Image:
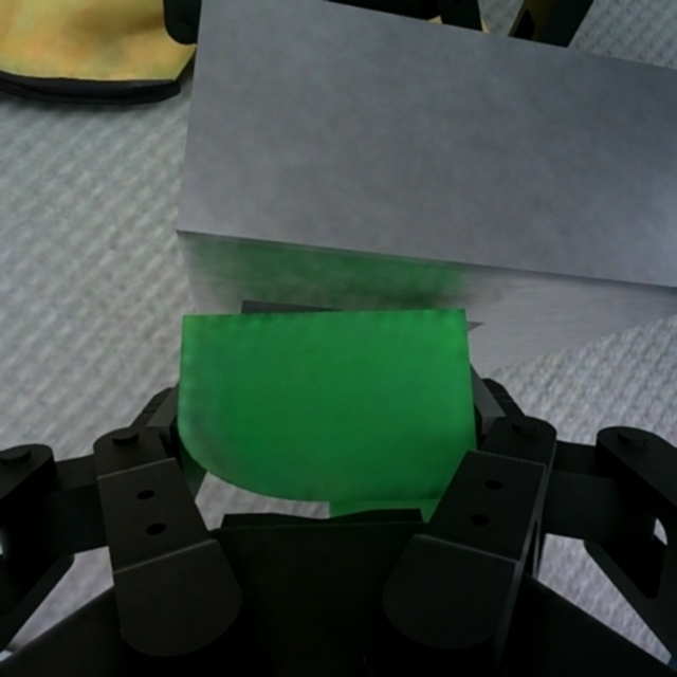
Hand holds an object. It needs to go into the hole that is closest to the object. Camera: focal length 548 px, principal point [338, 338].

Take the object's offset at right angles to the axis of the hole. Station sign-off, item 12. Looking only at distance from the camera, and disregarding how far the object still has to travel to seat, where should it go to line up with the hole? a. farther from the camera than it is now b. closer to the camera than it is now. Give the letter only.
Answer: a
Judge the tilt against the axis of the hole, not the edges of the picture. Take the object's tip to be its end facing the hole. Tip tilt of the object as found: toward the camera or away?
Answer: As found, the tip is tilted 3° away from the camera.
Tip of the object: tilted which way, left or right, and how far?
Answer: 4° to the left
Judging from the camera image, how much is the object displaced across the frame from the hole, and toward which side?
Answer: 4.3 mm toward the left
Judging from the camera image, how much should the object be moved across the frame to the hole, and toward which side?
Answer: 4.3 mm toward the right
